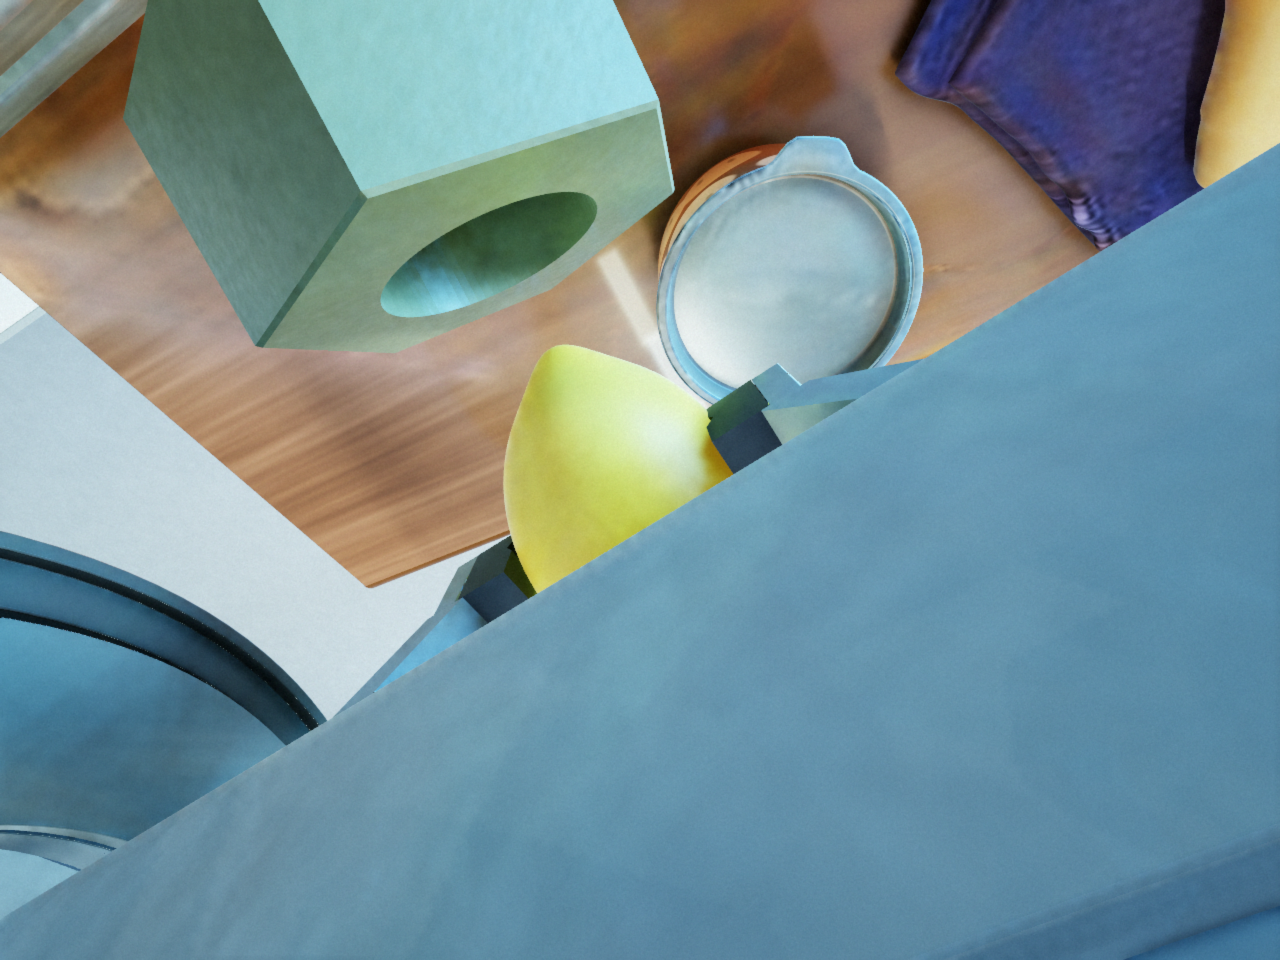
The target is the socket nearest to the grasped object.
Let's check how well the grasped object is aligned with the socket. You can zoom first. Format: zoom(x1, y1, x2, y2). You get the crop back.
zoom(140, 0, 620, 480)
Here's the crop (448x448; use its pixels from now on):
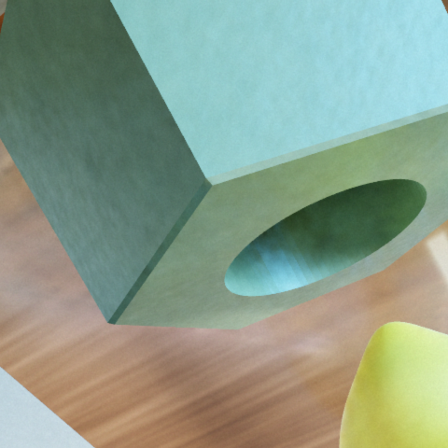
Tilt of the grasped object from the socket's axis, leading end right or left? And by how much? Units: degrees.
right, 1 degree
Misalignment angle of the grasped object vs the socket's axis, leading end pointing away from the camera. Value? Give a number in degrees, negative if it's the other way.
2
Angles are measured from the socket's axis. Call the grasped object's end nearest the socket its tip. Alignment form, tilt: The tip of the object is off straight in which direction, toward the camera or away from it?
The tip is off straight by 2° away from the camera.
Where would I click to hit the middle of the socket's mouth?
(330, 243)
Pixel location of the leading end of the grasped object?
(384, 324)
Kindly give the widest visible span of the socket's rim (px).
222 px
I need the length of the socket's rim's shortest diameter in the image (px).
73 px
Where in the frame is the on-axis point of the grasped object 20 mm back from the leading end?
(434, 425)
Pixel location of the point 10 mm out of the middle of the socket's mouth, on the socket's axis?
(357, 295)
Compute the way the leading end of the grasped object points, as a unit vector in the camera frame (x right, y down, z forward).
[-0.44, -0.89, -0.08]
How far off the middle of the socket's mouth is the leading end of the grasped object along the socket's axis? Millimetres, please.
16.6 mm
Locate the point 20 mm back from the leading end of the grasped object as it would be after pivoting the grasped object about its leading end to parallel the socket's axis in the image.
(435, 424)
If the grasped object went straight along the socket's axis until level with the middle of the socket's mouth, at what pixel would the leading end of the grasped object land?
(340, 238)
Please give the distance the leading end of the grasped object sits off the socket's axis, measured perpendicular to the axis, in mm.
2.0 mm
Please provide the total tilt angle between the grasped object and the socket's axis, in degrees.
2 degrees
